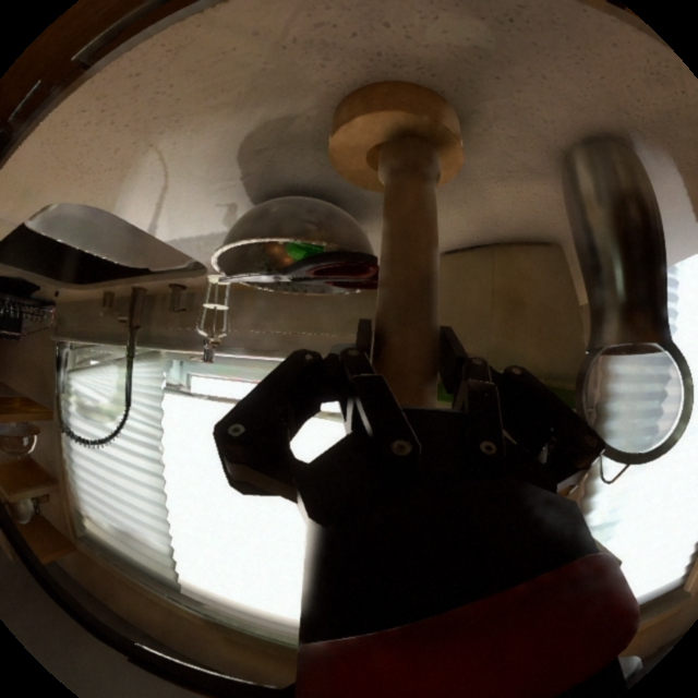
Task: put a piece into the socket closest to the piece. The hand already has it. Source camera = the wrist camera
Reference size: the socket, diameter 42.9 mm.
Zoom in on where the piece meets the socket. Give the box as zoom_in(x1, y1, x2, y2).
zoom_in(250, 30, 620, 400)
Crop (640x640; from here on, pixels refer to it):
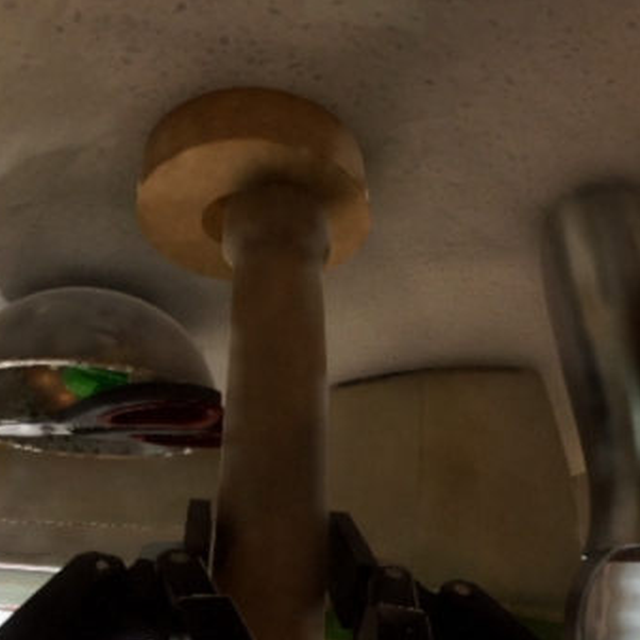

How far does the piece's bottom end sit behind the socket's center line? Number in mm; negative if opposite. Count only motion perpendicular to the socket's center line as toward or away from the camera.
-11.6

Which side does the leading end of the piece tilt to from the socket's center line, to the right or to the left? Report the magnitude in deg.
0°

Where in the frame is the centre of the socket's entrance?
(253, 223)

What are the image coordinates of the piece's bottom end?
(275, 216)

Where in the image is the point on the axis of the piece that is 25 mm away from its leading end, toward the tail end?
(276, 265)

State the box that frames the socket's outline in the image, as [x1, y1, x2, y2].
[201, 190, 304, 252]

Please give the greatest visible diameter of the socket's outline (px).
104 px

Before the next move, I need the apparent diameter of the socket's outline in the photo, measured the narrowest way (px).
61 px

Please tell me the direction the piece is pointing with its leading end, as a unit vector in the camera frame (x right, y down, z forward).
[0.07, -1.00, 0.07]

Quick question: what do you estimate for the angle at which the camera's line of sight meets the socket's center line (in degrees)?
50°

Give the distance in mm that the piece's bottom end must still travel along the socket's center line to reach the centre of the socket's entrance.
5.7 mm

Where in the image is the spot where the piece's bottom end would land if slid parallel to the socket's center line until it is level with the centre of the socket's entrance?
(275, 206)
